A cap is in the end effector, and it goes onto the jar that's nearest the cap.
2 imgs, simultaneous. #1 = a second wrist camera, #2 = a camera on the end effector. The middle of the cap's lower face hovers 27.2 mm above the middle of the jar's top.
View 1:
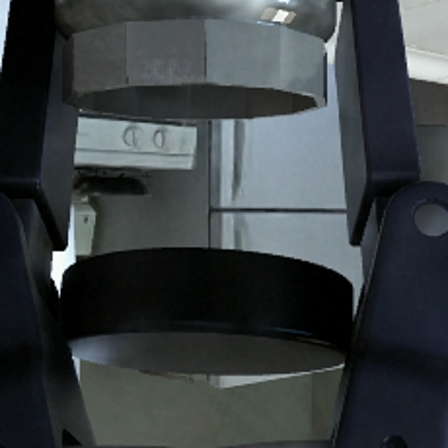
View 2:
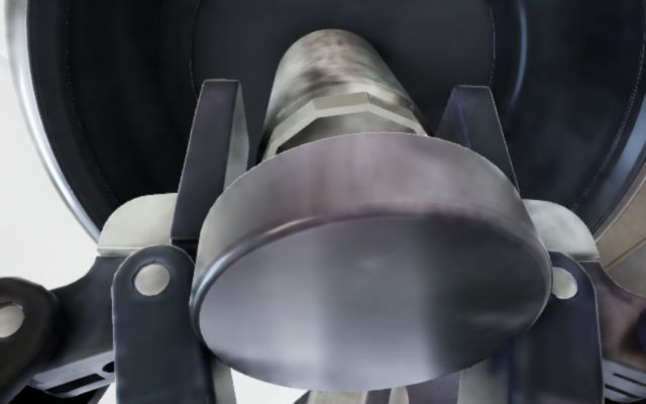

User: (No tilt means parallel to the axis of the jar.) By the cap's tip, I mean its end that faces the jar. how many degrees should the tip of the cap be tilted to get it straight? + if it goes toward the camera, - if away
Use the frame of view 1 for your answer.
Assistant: +18°
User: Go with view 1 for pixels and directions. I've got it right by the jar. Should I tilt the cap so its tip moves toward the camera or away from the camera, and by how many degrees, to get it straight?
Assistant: Tip toward the camera, 18°
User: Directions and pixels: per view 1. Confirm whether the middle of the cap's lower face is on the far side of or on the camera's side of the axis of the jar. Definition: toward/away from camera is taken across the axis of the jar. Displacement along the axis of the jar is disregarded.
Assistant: far side
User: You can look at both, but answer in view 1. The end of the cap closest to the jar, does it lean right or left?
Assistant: It leans right.
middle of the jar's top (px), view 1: (197, 104)
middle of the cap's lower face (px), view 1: (208, 286)
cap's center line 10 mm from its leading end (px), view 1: (205, 350)
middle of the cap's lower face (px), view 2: (360, 255)
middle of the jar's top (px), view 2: (351, 198)
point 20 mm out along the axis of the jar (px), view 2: (362, 257)
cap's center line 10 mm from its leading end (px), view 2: (369, 319)
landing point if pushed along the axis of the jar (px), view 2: (346, 173)
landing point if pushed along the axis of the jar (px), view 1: (208, 109)
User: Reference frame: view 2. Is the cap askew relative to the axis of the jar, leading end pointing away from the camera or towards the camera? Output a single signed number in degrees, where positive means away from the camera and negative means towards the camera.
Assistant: -18
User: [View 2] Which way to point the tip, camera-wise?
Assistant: Away from the camera.
